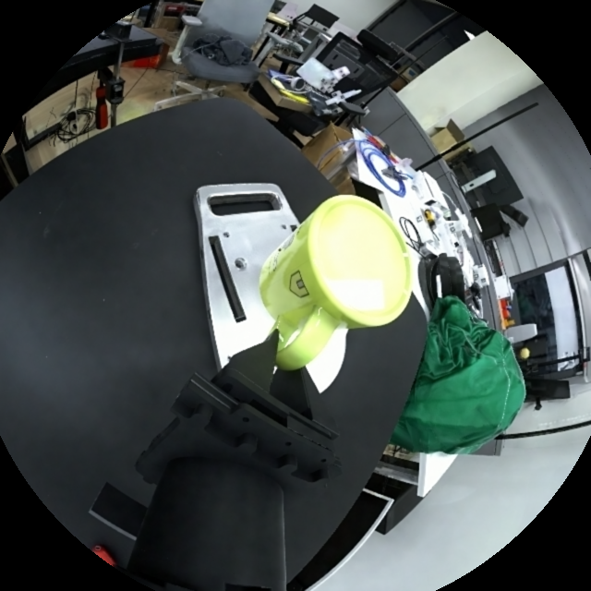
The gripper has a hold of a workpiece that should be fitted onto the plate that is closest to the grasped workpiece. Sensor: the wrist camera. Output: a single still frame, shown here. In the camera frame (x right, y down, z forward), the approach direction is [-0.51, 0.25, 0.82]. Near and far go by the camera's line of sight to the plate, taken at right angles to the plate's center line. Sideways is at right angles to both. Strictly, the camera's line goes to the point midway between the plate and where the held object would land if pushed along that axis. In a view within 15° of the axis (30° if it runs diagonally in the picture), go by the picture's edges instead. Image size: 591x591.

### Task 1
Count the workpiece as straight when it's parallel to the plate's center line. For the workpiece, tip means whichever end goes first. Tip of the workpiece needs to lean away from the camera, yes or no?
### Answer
No

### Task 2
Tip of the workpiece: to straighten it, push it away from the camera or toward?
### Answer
Toward

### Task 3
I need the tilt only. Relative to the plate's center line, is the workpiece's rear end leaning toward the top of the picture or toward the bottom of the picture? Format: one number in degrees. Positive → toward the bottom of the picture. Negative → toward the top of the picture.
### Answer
0

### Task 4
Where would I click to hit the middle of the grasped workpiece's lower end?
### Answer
(302, 287)

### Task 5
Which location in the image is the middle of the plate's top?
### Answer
(276, 281)

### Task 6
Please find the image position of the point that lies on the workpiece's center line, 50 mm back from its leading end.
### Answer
(331, 273)

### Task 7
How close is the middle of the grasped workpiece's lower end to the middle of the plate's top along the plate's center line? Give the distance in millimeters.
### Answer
48 mm

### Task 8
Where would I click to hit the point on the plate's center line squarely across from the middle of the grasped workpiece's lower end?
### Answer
(298, 266)

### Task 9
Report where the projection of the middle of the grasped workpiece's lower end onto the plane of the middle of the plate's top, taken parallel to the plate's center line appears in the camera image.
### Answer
(279, 299)

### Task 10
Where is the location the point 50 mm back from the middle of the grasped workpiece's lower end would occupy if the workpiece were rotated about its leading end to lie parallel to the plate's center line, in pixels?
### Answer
(337, 269)
